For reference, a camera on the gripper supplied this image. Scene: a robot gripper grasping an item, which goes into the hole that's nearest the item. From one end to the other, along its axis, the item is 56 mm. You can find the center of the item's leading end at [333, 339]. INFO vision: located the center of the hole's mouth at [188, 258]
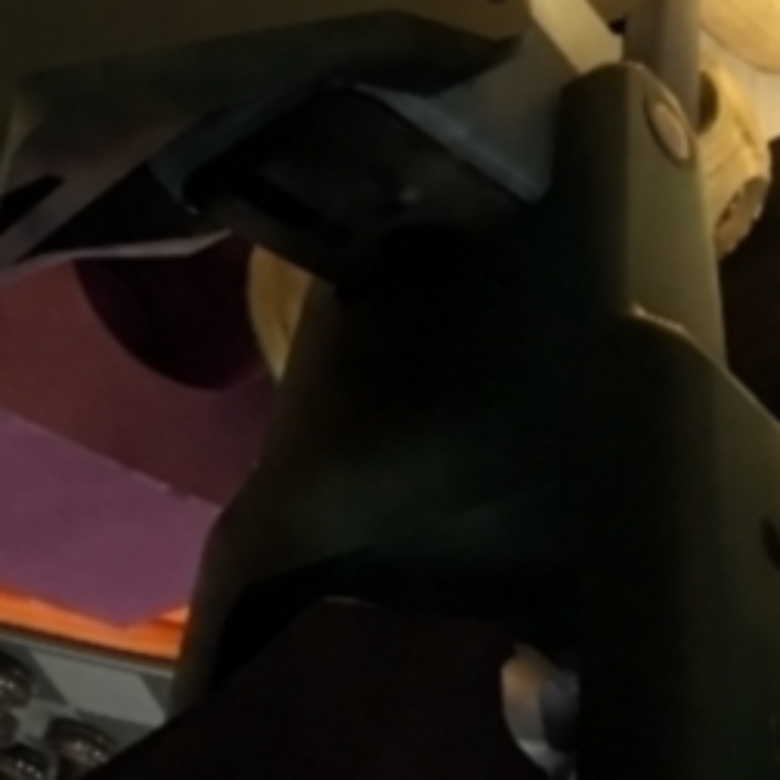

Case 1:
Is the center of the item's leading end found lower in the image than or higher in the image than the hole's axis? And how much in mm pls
lower, 17.4 mm
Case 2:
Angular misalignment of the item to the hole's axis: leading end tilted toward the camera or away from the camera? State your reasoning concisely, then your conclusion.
Leading end at [333, 339]
50 mm back along its center line: [694, 134]
If it were straight, that would be at [687, 141]
The difference has a component of 10.5 px away from the camera
At about 2.83 px/mm, that's 10.5 / 2.83 = 3.7 mm
Its rear end leans asin(3.7 / 50) = 4° that way, so its leading end points toward the camera
Answer: toward
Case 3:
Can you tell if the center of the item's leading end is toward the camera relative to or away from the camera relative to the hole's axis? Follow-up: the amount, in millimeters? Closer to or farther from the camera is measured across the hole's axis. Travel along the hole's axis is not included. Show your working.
Leading end at [333, 339], hole at [188, 258]
Gap along the axis ≈ 7.8 mm
Pushed straight in, it lands at [291, 363]
Its miss has a component of 32.8 px away from the camera
Scale that way ≈ 5.42 px/mm
Offset = 32.8 / 5.42 = 6.1 mm
Answer: away, 6.1 mm
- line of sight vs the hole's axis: 47°
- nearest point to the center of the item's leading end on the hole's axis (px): [228, 230]
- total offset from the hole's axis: 18.4 mm
